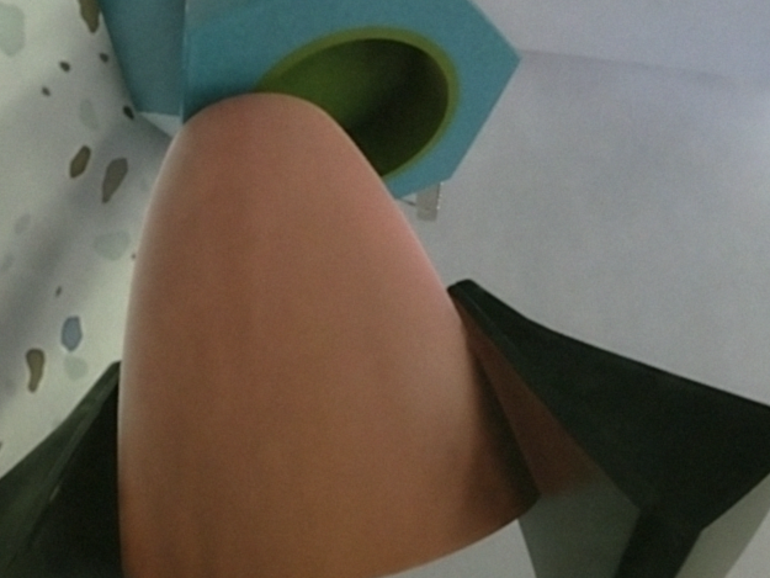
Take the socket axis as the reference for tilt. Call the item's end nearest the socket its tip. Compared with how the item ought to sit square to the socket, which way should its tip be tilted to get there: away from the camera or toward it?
Toward it
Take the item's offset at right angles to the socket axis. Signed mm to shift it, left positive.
-31.6 mm
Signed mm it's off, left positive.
31.6 mm
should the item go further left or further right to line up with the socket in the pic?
further right
